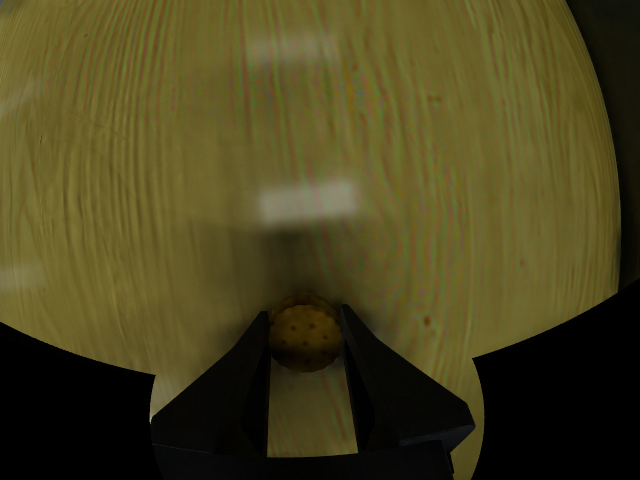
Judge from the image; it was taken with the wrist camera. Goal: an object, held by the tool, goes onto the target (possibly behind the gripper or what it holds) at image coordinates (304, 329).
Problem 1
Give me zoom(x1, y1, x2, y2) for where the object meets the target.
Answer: zoom(220, 270, 370, 420)
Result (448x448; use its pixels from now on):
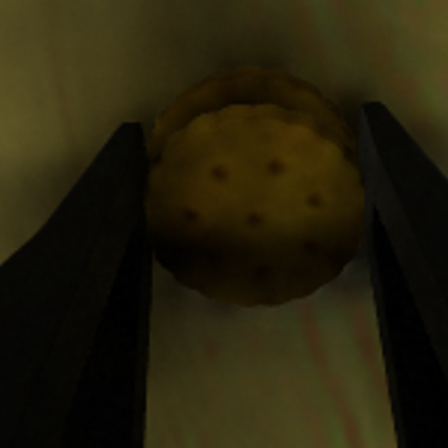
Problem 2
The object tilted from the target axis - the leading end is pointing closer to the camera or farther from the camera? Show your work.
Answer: If it were straight, the object would be seen about 23° from end-on
It's seen about 29° from end-on
Its rear end leans 29 - 23 = 6° farther from the camera, so its leading end points closer to the camera
=> Closer
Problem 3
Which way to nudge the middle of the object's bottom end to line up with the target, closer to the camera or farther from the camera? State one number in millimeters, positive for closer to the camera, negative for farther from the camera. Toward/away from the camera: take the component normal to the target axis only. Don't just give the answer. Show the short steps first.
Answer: Leading end at (255, 200), target at (251, 177)
Gap along the axis ≈ 3.7 mm
Pushed straight on, it lands at (254, 191)
Its miss has a component of 15.0 px farther from the camera
Scale that way ≈ 5.76 px/mm
Offset = 15.0 / 5.76 = 2.6 mm
=> 2.6
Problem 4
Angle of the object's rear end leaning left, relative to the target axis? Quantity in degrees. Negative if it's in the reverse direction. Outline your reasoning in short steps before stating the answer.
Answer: Leading end at (255, 200)
10 mm back along its center line: (257, 234)
If it were straight, that would be at (256, 227)
The difference has a component of 0.9 px right
At about 6.95 px/mm, that's 0.9 / 6.95 = 0.1 mm
Its rear end leans asin(0.1 / 10) = 1° that way, so its leading end points left
=> -1
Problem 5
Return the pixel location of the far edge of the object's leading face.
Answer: (259, 290)
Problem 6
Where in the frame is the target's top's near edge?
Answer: (247, 73)
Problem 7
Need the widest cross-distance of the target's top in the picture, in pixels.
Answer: 215 px
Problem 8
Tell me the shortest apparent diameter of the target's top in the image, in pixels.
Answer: 193 px
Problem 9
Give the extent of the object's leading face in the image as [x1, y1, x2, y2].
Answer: [143, 100, 364, 289]
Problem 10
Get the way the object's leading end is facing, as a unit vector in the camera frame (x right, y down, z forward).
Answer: [-0.08, -0.18, 0.98]
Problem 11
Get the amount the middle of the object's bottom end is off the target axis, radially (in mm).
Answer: 2.6 mm
